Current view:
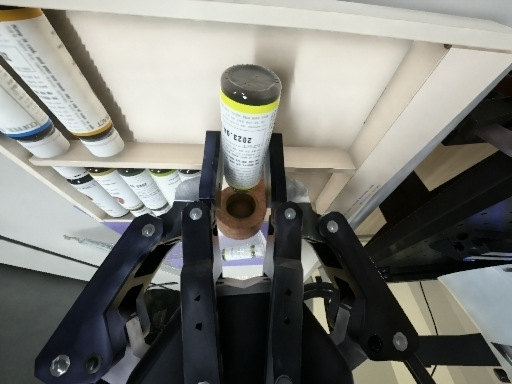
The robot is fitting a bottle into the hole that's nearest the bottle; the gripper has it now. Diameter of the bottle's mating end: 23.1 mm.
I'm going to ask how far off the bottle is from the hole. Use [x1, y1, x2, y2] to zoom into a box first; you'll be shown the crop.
[110, 40, 340, 270]
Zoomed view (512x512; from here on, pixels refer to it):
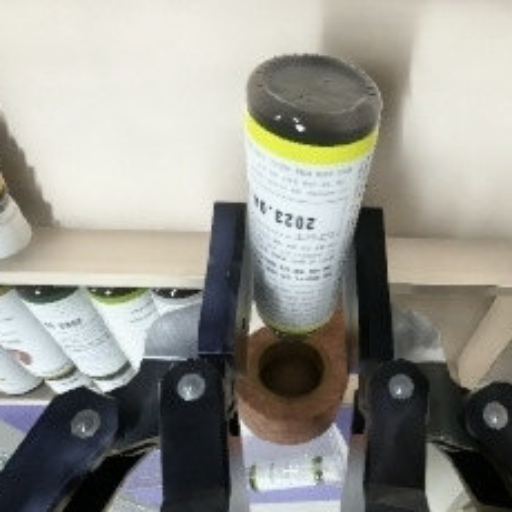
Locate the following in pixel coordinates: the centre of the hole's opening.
(291, 367)
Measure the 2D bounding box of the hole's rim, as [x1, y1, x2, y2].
[256, 339, 324, 397]
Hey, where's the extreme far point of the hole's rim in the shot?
(293, 339)
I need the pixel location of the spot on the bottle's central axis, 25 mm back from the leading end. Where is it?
(298, 266)
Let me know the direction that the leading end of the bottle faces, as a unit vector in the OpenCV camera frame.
[-0.12, 0.52, 0.84]
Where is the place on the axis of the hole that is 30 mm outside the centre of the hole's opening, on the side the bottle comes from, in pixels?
(294, 319)
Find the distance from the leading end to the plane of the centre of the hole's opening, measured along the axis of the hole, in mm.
34 mm
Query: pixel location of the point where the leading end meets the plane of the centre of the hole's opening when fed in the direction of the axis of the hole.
(289, 375)
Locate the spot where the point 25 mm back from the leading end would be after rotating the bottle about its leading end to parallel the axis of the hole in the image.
(297, 261)
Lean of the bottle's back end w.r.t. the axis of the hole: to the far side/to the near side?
Near side
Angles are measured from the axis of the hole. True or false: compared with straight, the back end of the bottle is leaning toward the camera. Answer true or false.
true
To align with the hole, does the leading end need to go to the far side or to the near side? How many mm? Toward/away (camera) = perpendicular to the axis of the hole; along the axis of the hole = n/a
Far side, 4 mm
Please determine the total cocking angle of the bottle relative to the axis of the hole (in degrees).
4°
